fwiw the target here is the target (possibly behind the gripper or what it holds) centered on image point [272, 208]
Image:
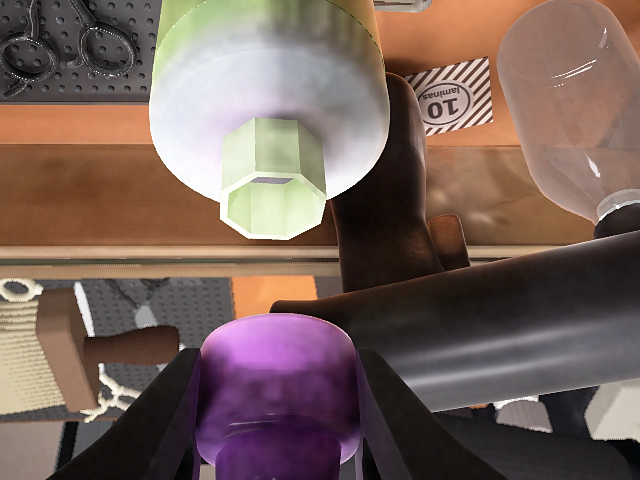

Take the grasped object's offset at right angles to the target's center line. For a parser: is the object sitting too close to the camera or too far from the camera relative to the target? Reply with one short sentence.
It is too far from the camera.
